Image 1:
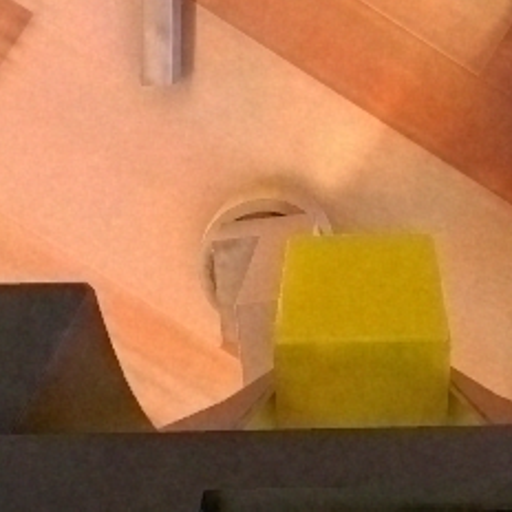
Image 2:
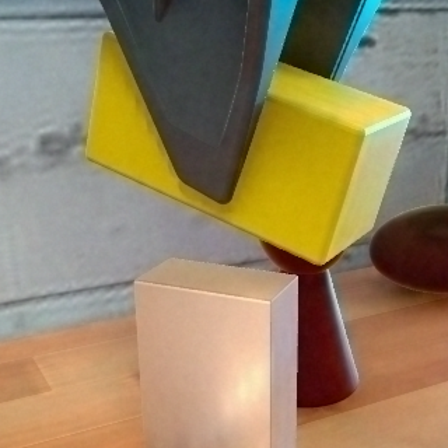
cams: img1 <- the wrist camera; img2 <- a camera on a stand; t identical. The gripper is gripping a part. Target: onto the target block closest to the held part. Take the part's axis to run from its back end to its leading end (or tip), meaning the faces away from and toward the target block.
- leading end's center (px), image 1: (361, 354)
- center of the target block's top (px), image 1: (273, 365)
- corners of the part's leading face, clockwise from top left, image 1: (287, 232), (434, 230), (427, 462), (295, 466)
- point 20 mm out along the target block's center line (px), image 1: (261, 420)
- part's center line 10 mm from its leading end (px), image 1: (361, 394)
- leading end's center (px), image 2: (228, 195)
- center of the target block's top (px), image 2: (215, 277)
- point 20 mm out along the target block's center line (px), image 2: (212, 179)
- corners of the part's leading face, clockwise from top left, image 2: (81, 159), (158, 138), (373, 230), (320, 269)
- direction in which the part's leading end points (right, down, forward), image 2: [-0.23, 0.87, 0.44]
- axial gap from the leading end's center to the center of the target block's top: 11.5 mm
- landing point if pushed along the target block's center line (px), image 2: (229, 244)
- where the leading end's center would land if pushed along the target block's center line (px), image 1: (361, 327)

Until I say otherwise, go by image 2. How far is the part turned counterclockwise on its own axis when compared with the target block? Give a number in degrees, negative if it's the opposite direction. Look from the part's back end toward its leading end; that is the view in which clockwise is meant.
-6.2

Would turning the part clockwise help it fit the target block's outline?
No.

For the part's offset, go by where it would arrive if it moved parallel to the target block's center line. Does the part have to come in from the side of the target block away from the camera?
Yes

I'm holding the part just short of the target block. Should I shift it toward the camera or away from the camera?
I should shift it toward the camera.

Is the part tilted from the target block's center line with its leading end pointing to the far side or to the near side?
far side

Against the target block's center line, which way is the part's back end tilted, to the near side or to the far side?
near side

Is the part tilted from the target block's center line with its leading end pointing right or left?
left

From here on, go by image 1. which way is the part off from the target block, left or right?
right

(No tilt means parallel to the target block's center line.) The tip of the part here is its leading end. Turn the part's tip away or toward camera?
away

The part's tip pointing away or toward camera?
toward
